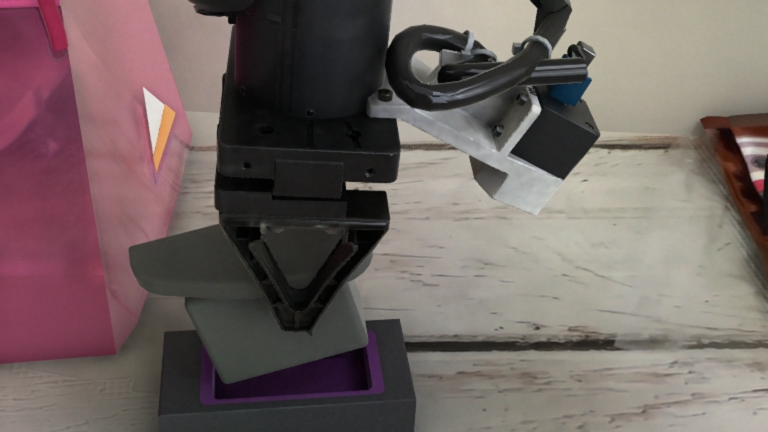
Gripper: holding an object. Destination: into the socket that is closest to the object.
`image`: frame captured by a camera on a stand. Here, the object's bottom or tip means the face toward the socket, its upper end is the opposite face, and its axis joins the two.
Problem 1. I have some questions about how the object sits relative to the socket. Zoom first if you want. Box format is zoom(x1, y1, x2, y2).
zoom(120, 92, 460, 432)
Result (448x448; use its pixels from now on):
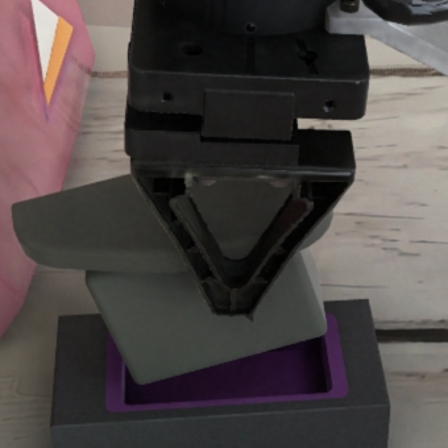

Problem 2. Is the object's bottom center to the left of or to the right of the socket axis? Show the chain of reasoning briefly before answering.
Bottom at (230, 329), socket at (225, 360)
Gap along the axis ≈ 11.6 mm
Pushed straight in, it lands at (230, 353)
Its miss has a component of 5.1 px to the right
Scale that way ≈ 2.79 px/mm
Offset = 5.1 / 2.79 = 1.8 mm
So: Right

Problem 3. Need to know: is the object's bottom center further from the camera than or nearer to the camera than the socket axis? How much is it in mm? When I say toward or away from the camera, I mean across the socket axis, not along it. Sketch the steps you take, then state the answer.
Bottom at (230, 329), socket at (225, 360)
Gap along the axis ≈ 11.6 mm
Pushed straight in, it lands at (230, 353)
Its miss has a component of 6.6 px further from the camera
Scale that way ≈ 1.94 px/mm
Offset = 6.6 / 1.94 = 3.4 mm
So: 3.4 mm further

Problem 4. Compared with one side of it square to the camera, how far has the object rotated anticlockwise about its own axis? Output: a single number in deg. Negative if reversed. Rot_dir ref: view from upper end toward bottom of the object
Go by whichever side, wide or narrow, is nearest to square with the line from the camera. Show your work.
Across its bottom, its midline runs from (137, 355) to (323, 304)
Square to the camera, that would run from (139, 369) to (318, 290)
So it's rolled about 12° clockwise
So: -12

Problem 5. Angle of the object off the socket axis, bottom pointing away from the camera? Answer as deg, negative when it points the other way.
0

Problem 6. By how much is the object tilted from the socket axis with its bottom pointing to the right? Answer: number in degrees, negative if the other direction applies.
16

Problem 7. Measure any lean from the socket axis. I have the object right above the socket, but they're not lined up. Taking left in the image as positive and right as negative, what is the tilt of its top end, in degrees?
16°
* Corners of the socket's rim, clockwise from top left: (122, 329), (321, 318), (333, 392), (121, 405)
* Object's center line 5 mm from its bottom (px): (225, 319)
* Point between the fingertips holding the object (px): (230, 251)
